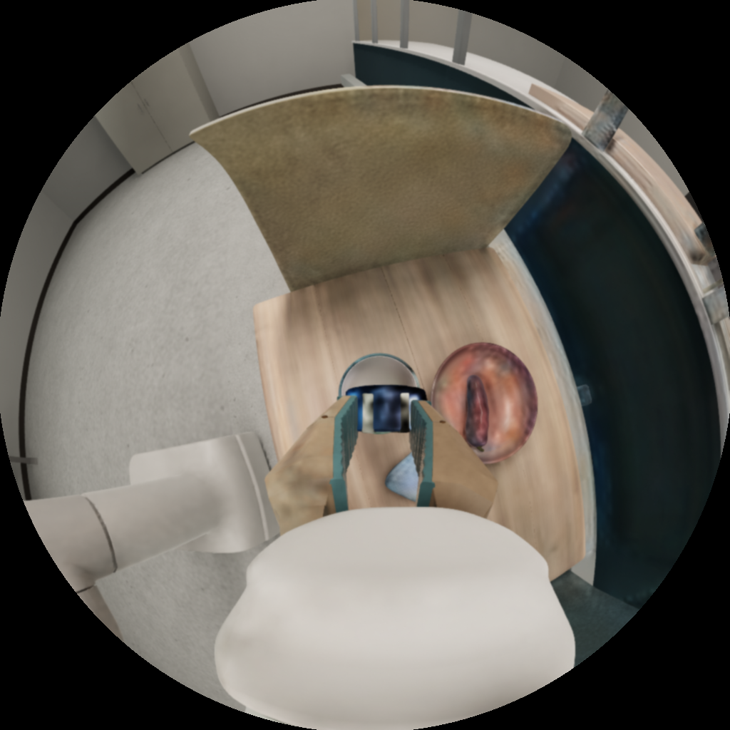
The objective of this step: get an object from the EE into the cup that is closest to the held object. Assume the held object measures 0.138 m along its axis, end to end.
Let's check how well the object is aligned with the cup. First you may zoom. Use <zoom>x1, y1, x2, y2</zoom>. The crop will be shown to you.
<zoom>290, 310, 540, 560</zoom>
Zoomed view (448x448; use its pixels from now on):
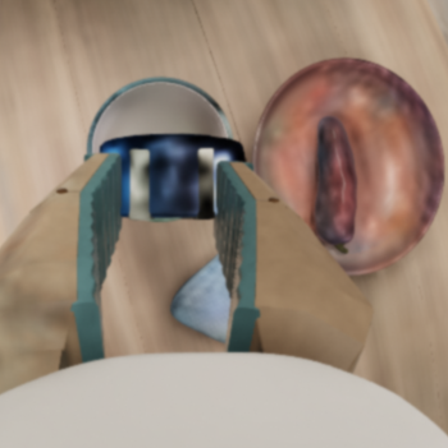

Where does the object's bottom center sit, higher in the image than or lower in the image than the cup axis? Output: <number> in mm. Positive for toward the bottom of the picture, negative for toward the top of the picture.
34.0

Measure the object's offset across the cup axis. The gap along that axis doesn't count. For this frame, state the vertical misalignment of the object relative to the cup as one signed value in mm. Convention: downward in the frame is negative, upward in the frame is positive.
-34.0 mm

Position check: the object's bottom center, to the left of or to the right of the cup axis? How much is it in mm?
Right, 3.8 mm

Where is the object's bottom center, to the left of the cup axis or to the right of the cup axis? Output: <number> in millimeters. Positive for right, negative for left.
3.8

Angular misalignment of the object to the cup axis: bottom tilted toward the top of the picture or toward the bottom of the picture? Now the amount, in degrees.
Down, 1 degree

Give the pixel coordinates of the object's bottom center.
[166, 195]

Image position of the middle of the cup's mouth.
[160, 147]

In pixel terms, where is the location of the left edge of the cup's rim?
[90, 147]

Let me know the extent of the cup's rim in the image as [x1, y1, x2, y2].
[91, 80, 229, 217]

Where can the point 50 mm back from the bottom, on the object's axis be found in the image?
[168, 190]

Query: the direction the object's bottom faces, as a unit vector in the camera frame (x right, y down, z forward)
[0.06, 0.26, 0.96]

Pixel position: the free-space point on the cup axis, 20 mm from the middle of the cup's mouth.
[161, 143]

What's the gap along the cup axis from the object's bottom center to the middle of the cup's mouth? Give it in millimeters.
Hard to tell from nearly end-on: roughly 0 to 26 mm. A look from the side would help.

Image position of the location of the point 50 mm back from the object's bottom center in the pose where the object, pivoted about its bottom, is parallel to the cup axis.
[169, 191]

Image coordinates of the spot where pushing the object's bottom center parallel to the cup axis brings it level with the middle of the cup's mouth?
[166, 195]
